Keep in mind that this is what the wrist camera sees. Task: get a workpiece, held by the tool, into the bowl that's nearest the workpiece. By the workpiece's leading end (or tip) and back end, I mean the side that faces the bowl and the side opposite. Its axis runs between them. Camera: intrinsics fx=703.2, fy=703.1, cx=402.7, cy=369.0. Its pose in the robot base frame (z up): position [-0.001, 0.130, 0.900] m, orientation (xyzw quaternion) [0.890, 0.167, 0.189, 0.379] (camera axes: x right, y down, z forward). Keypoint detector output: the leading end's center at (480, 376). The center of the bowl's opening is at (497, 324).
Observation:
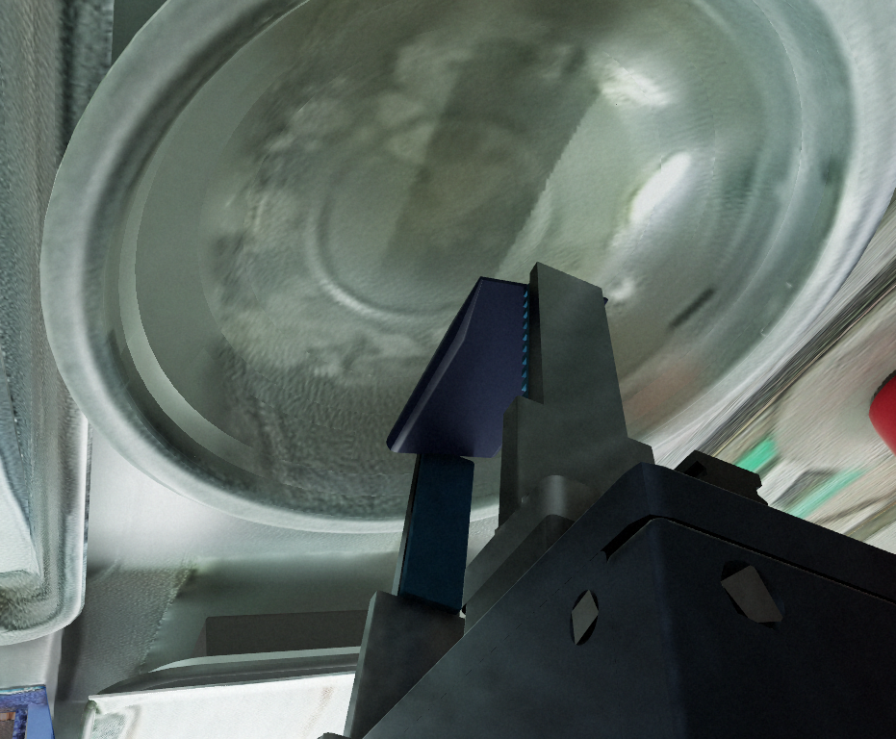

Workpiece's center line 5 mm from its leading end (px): (485, 390)
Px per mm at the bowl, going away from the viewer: 2.5
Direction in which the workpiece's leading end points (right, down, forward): [-0.19, -0.75, 0.64]
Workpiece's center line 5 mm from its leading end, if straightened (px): (486, 390)
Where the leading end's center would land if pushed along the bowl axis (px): (478, 370)
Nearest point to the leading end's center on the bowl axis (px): (500, 330)

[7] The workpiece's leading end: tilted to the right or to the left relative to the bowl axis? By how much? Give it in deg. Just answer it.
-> 1 degree right

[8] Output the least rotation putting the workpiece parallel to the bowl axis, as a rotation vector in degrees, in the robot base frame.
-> [-1, 1, 0]

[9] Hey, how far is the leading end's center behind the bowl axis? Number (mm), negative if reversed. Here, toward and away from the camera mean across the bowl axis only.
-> 15

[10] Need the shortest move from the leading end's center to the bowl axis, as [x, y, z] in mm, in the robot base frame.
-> [-4.6, 17.1, 0.0]

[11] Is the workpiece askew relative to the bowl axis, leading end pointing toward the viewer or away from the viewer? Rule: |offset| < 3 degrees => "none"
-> none

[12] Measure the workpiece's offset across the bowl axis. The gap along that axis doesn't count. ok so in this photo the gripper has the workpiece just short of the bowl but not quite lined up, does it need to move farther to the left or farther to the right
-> farther to the right

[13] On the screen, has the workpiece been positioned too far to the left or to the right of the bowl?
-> It has been positioned too far to the left.

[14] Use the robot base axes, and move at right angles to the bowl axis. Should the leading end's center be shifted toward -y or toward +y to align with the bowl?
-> +y
